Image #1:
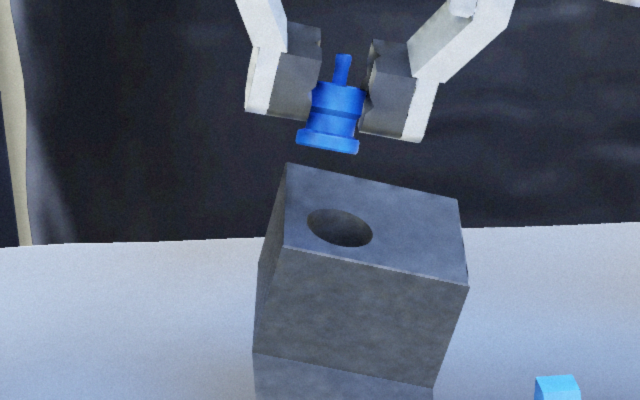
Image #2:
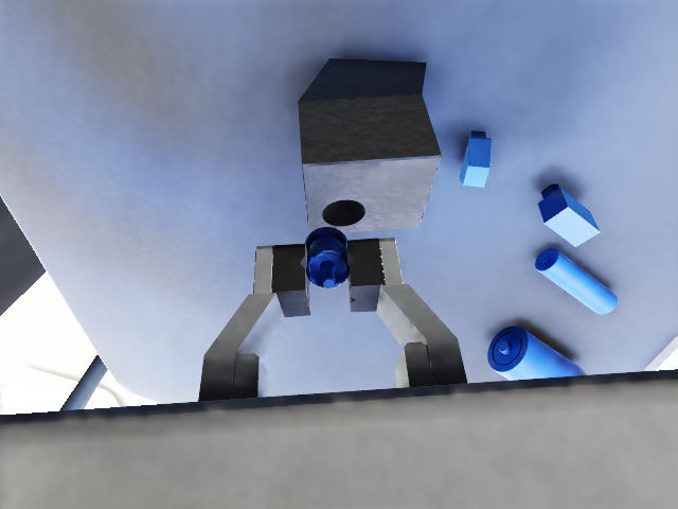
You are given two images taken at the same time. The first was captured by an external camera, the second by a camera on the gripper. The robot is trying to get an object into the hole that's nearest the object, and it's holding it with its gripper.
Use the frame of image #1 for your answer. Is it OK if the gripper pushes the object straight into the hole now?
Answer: No. Swing the object's tail end 6 degrees to the right and 27 degrees nearer to the camera, pivoting on its leading end. Shift the object 8 mm to the right and 4 mm nearer to the camera. Then push it straight in.
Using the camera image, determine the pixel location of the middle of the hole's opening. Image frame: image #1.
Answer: (339, 227)
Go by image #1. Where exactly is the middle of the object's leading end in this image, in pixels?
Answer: (326, 149)
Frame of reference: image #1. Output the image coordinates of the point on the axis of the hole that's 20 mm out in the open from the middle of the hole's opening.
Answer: (361, 156)
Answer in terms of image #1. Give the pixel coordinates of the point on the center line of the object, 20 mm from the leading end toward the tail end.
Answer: (341, 64)
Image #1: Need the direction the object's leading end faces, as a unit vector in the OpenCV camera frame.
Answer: [-0.18, 0.98, 0.05]
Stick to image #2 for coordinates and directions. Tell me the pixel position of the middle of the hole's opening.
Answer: (343, 213)
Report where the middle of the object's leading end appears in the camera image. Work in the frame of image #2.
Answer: (326, 245)
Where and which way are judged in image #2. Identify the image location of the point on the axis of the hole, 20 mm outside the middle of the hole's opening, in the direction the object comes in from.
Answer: (349, 259)
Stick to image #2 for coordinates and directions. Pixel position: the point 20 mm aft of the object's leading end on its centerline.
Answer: (328, 278)
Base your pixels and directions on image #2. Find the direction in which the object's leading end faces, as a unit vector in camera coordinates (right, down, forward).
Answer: [-0.05, -0.51, 0.86]
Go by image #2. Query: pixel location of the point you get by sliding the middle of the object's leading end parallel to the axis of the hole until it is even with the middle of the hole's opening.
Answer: (322, 206)
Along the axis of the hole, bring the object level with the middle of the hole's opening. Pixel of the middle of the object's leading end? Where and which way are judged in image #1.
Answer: (308, 209)
